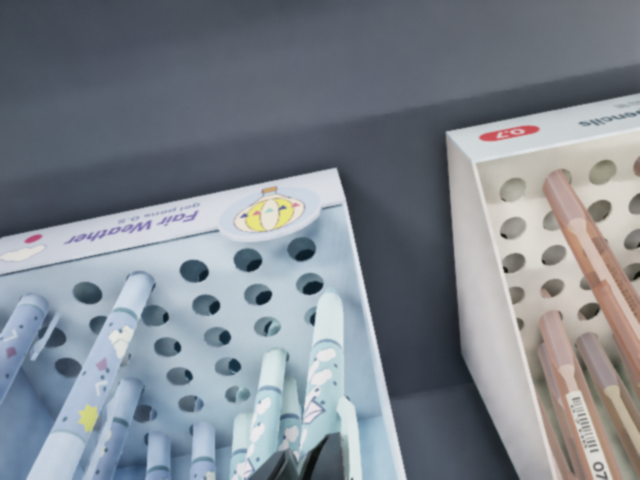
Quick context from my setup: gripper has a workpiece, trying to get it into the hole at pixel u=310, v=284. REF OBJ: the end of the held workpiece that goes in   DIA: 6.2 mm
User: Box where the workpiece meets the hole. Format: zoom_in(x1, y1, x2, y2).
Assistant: zoom_in(260, 230, 370, 340)
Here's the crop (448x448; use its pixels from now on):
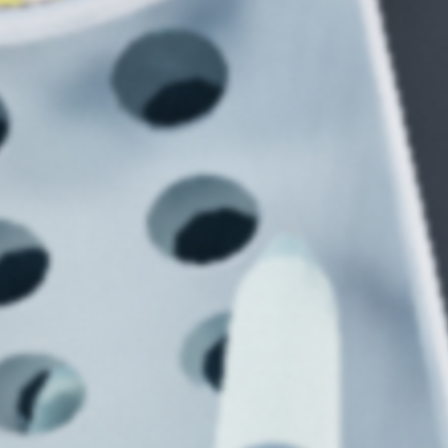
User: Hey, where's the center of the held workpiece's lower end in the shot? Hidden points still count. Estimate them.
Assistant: x=289, y=239
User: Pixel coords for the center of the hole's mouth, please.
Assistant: x=203, y=222
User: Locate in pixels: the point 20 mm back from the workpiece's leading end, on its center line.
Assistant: x=284, y=329
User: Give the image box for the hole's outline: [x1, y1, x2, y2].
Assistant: [146, 173, 260, 270]
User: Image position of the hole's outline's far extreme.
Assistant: x=213, y=269
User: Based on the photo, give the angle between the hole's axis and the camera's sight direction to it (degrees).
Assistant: 33
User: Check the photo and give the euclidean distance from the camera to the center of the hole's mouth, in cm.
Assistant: 23.4 cm
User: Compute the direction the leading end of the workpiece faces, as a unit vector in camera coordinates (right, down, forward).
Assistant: [0.04, -0.34, 0.94]
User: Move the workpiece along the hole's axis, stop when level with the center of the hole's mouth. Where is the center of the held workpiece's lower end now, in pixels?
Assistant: x=285, y=221
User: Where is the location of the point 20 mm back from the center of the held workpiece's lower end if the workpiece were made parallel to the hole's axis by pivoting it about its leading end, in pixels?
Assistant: x=314, y=356
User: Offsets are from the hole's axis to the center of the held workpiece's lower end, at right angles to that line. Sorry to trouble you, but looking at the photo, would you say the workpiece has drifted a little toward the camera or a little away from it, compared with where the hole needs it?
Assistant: away
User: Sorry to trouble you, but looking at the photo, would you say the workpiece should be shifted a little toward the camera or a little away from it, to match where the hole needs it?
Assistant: toward
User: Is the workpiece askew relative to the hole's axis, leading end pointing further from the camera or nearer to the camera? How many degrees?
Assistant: 10° further
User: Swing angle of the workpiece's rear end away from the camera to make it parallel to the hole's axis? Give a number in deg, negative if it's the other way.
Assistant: 10
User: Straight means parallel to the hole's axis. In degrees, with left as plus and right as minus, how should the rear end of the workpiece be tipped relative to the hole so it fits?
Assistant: -7°
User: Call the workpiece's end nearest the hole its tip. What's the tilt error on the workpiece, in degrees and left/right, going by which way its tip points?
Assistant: 7° right
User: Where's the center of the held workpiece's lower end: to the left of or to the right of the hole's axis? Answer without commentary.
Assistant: right
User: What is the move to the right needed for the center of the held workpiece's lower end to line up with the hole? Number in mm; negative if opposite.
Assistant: -8.2
